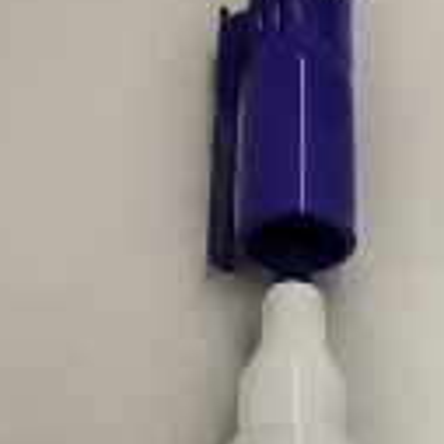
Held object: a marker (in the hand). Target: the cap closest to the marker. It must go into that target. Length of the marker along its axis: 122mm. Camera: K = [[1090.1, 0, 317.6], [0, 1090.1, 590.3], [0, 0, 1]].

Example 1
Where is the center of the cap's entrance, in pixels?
x=295, y=245
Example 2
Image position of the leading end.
x=294, y=247
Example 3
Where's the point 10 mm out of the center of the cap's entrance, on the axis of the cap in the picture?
x=295, y=316
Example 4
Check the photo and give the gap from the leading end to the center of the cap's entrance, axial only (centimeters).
0.15
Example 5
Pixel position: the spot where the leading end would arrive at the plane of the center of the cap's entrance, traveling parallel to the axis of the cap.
x=294, y=236
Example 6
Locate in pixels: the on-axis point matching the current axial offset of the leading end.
x=295, y=255
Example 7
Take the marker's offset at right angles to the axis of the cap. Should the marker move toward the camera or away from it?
away
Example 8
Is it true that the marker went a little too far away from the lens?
No
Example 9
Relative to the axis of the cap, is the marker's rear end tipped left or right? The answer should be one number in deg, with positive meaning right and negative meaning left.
0
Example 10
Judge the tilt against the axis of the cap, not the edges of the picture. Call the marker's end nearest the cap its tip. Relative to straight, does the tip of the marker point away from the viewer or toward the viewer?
away
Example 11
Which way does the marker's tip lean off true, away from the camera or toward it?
Away
